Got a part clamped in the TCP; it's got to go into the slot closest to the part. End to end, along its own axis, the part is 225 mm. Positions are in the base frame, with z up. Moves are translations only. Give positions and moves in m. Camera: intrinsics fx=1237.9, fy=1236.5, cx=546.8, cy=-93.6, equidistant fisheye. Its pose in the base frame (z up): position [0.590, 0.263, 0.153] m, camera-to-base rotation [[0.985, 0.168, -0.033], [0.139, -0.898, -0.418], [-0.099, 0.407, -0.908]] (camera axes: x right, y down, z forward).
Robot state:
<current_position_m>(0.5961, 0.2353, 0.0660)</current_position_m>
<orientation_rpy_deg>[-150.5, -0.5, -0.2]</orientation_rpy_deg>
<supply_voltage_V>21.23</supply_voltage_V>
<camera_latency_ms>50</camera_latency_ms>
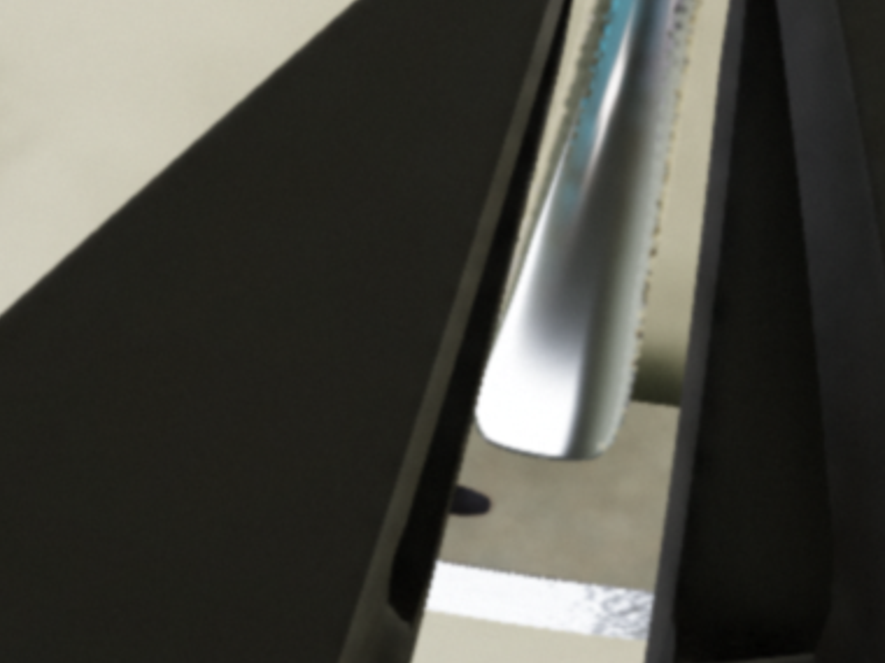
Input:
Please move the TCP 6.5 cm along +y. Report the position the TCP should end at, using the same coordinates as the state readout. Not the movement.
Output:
(0.5961, 0.3003, 0.0660)
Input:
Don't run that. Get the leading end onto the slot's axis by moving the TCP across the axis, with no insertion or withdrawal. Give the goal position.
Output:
(0.5817, 0.2365, 0.0612)
